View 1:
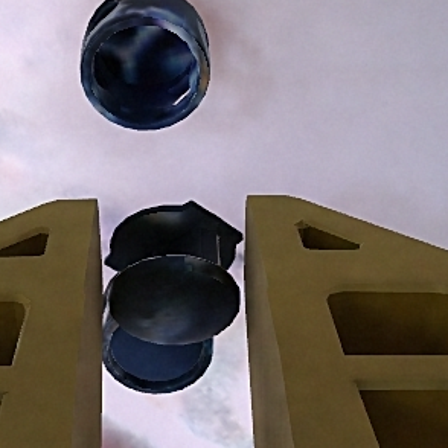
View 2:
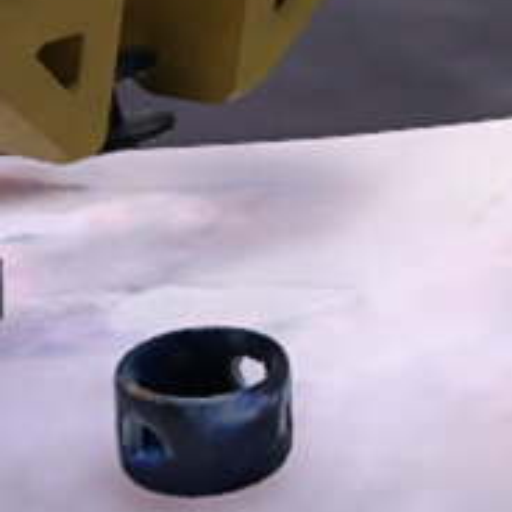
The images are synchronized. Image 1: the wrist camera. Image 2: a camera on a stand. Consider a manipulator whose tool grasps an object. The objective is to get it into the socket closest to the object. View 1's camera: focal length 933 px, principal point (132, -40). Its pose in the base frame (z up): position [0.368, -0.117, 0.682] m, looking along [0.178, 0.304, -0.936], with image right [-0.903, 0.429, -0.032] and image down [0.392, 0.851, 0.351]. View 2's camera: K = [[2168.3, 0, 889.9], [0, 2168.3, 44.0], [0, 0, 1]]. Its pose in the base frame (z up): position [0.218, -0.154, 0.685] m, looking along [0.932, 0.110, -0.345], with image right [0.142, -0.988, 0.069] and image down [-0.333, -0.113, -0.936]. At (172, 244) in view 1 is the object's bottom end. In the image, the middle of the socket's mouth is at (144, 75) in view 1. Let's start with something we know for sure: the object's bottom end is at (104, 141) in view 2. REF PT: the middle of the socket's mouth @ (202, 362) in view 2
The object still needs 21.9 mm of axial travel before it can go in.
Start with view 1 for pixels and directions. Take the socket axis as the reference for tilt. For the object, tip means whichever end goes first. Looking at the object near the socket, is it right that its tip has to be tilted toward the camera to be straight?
No
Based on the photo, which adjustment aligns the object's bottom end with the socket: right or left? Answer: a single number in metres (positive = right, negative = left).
-0.0034
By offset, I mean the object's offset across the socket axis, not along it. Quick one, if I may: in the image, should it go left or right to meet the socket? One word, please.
left
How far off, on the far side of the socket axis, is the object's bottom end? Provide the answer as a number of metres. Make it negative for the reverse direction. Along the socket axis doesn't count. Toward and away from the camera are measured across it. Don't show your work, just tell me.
0.0082
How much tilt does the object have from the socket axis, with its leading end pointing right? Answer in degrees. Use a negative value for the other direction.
-1
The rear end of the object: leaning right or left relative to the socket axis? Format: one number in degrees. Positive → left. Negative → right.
-1
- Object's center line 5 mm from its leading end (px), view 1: (173, 285)
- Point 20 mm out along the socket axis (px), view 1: (140, 165)
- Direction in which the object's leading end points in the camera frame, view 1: [0.01, -0.59, 0.81]
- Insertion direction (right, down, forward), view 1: [0.03, -0.35, 0.94]
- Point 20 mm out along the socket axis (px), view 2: (193, 173)
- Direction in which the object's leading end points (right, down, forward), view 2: [0.16, 0.96, 0.22]
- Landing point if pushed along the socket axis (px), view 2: (117, 348)
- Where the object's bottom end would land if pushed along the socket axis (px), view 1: (171, 134)
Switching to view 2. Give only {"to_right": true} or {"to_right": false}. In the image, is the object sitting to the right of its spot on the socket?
{"to_right": false}
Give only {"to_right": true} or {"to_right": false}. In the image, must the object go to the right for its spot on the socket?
{"to_right": true}
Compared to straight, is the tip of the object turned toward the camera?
Yes
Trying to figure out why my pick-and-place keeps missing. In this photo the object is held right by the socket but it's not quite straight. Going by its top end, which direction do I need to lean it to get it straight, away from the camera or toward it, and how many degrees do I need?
Toward the camera, 12°
